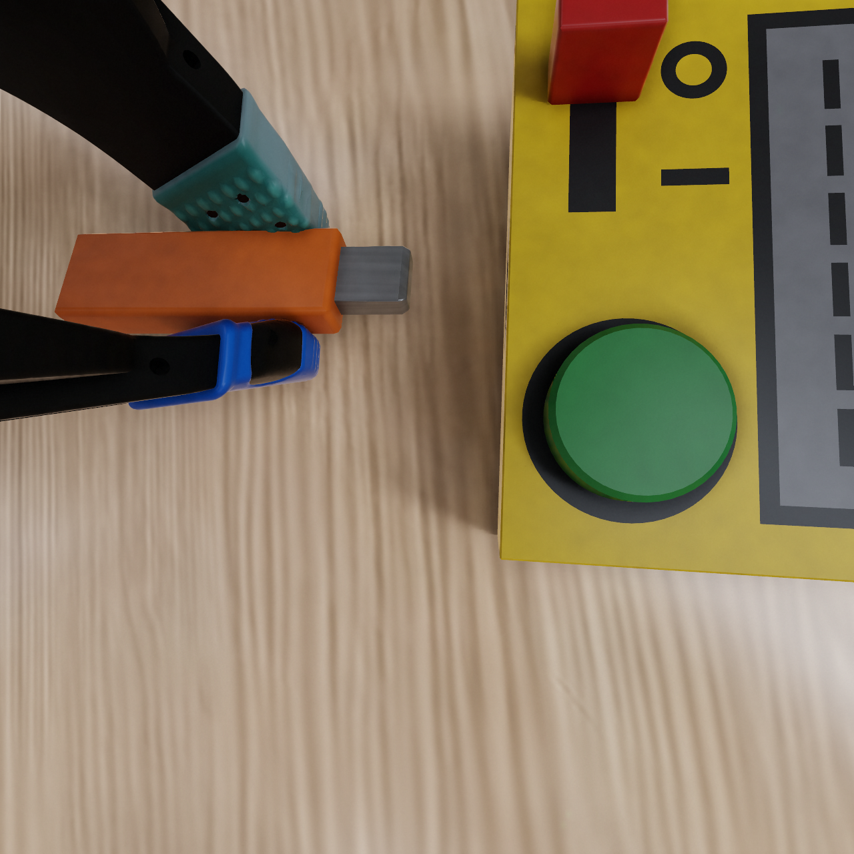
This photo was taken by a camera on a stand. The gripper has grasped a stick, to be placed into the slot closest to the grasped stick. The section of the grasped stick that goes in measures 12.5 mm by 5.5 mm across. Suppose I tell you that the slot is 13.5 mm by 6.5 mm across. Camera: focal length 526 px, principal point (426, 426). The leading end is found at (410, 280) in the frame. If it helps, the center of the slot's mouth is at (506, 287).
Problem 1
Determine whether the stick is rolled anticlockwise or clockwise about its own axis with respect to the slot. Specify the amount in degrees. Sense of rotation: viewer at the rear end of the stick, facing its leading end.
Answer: 11 degrees anticlockwise
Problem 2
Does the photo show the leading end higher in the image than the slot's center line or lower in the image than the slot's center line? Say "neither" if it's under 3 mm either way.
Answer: neither
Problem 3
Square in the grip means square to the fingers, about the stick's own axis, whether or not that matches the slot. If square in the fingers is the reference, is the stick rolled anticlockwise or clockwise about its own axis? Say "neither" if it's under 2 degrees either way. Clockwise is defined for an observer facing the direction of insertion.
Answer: Anticlockwise
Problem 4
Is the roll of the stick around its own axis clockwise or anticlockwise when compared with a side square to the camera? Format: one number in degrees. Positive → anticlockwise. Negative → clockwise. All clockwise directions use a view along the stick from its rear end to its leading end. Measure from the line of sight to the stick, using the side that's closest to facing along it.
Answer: 33
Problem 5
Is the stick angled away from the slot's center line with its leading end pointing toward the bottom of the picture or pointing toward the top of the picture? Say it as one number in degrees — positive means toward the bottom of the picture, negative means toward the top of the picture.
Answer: 0
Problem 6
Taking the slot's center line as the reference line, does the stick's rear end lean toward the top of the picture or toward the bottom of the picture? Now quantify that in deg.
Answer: 0 degrees
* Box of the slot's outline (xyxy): [505, 243, 508, 328]
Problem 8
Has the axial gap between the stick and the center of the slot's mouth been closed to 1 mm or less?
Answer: No
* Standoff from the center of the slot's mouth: 19 mm
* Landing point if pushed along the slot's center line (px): (507, 279)
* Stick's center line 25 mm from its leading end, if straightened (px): (289, 280)
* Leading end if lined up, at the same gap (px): (413, 287)
